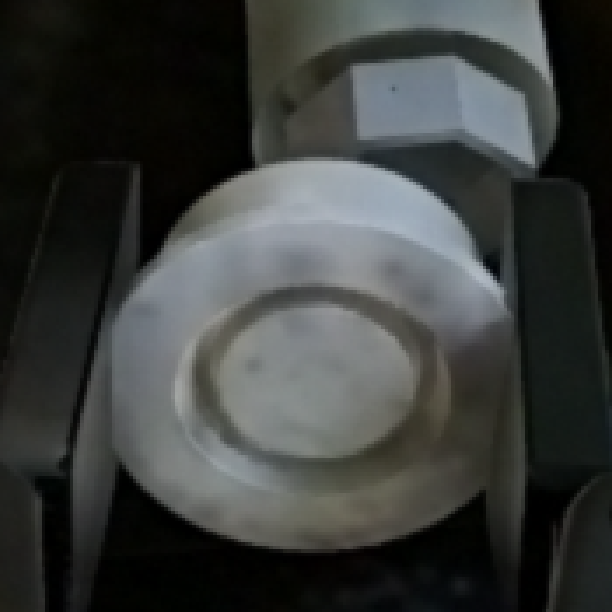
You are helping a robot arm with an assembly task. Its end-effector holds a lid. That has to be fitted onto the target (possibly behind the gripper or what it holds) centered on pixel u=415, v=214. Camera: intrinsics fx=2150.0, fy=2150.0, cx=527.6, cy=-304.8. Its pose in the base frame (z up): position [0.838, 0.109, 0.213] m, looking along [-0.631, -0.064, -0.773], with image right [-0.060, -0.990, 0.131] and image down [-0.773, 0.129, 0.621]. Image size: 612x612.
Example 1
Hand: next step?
Tilt the lid's tail end 5° right and 14° farther from the camera, pivoting on its leading end. Shift the lid 9 mm right and 1 mm closer to the camera. Then slide it straight on.
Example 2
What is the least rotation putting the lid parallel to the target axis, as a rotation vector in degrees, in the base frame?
[4, -14, 0]
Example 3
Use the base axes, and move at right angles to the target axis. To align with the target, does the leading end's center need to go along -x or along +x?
+x
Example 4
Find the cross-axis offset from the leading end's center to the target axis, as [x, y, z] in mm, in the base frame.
[0.7, -8.8, 0.0]
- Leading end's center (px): (320, 291)
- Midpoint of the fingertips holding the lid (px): (322, 257)
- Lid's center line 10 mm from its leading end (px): (315, 374)
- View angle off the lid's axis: 41°
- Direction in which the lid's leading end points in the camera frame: [-0.04, -0.43, 0.90]
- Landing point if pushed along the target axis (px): (316, 234)
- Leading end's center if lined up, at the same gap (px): (421, 271)
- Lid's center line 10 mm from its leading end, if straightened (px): (327, 392)
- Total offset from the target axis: 9 mm
